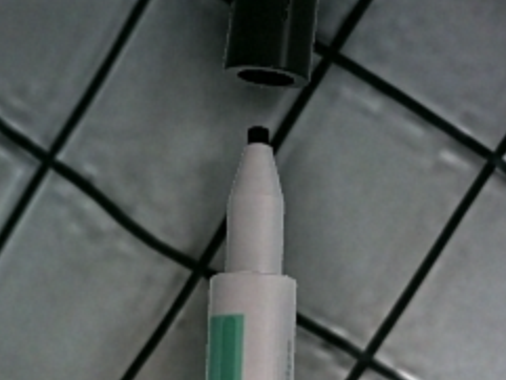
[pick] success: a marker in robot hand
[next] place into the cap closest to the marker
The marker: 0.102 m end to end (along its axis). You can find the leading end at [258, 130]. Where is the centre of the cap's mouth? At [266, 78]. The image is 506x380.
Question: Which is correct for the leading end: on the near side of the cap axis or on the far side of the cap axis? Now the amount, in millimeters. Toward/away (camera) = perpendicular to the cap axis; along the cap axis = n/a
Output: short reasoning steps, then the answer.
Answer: Leading end at [258, 130], cap at [266, 78]
Gap along the axis ≈ 9.6 mm
Pushed straight in, it lands at [265, 75]
Its miss has a component of 2.6 px to the near side
Scale that way ≈ 1.35 px/mm
Offset = 2.6 / 1.35 = 1.9 mm
=> near side, 1.9 mm
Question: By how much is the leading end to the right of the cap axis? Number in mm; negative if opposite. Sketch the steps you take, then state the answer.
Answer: Leading end at [258, 130], cap at [266, 78]
Gap along the axis ≈ 9.6 mm
Pushed straight in, it lands at [265, 75]
Its miss has a component of 0.9 px left
Scale that way ≈ 5.57 px/mm
Offset = 0.9 / 5.57 = 0.2 mm
=> -0.2
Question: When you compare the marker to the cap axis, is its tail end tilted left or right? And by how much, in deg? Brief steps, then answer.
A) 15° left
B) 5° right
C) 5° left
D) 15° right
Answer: Leading end at [258, 130]
30 mm back along its center line: [252, 295]
If it were straight, that would be at [238, 297]
The difference has a component of 14.2 px right
At about 5.54 px/mm, that's 14.2 / 5.54 = 2.6 mm
Its tail end leans asin(2.6 / 30) = 5° that way, so its leading end points left
=> B
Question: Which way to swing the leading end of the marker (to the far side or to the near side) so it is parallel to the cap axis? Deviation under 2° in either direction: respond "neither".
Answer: near side
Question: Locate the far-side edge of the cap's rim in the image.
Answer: [265, 84]
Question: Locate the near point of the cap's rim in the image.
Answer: [266, 71]
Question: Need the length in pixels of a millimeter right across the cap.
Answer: 5.5
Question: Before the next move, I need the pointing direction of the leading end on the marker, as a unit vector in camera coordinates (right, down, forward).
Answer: [0.04, -1.00, 0.06]
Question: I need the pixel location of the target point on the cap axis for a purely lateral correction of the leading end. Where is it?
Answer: [259, 132]
